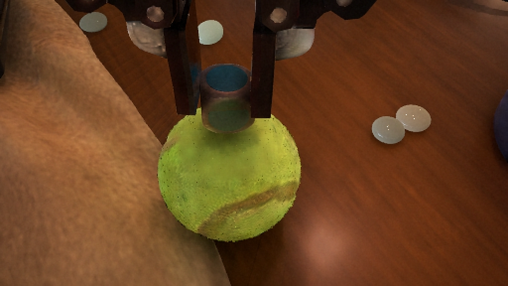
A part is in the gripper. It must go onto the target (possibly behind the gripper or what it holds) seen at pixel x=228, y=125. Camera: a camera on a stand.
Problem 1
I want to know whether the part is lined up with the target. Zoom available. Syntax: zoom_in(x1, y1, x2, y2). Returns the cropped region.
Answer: zoom_in(190, 70, 290, 170)
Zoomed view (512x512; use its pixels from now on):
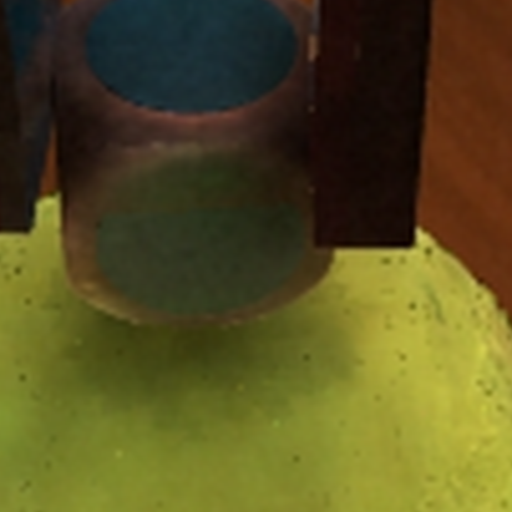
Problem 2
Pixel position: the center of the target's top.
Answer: (199,287)
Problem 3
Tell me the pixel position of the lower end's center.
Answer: (191,243)
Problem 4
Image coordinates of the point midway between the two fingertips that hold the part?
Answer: (189,151)
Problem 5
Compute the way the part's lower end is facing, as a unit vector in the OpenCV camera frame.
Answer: [-0.01, 0.63, 0.78]
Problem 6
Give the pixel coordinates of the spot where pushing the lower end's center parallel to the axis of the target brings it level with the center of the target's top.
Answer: (192,287)
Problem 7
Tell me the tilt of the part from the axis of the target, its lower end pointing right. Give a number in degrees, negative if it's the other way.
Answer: 1
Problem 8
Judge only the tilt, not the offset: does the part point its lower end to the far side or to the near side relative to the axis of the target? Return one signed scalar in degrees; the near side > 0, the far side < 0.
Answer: 0
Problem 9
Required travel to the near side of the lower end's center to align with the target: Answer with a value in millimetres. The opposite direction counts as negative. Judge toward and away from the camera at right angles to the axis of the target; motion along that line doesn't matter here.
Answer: 0.0
